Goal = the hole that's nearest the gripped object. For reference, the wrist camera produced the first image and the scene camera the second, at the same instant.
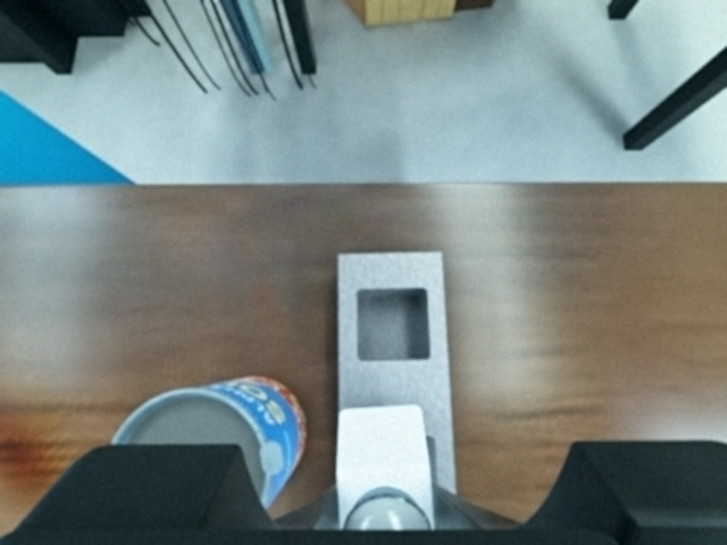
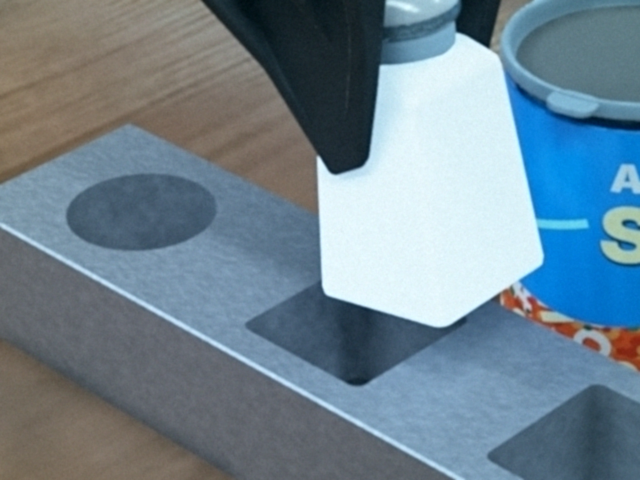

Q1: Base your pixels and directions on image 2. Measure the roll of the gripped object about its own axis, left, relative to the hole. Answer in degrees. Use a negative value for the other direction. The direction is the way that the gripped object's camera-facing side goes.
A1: -3
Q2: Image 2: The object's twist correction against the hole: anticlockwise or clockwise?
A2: The twist correction is clockwise.
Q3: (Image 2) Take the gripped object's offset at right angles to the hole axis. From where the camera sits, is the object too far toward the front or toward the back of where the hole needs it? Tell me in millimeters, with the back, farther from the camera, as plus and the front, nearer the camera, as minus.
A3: -7.2 mm
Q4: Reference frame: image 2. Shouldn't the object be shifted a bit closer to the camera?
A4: No
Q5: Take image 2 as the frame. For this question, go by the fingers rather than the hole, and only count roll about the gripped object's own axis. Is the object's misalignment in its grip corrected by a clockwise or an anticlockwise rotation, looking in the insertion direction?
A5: Clockwise
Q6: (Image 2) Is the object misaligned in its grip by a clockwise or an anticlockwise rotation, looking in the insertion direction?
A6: Anticlockwise
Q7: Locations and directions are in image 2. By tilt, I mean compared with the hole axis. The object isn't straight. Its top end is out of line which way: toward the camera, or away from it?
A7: away
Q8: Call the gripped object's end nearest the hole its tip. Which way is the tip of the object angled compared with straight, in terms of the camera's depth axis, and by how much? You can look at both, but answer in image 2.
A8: Toward the camera, 6°
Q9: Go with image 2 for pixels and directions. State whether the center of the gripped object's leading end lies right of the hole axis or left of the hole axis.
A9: Right
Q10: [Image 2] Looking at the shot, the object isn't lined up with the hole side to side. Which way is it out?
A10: Right
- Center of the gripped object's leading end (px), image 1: (382,447)
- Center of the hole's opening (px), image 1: (397,477)
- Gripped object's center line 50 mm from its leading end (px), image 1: (385,509)
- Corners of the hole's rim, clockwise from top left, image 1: (358,436), (435,435), (439,520), (359,521)
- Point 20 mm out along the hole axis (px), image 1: (400,492)
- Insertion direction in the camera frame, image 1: [0.03, 0.19, 0.98]
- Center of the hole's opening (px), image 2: (355,322)
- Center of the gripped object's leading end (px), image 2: (434,280)
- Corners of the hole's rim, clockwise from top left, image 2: (239,325), (354,260), (472,319), (357,389)
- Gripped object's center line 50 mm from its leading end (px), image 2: (407,78)
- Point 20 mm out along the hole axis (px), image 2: (354,250)
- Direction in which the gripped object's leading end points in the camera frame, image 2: [0.14, 0.90, 0.42]
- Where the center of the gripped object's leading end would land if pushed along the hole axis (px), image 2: (434,338)
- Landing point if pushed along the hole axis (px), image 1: (381,439)
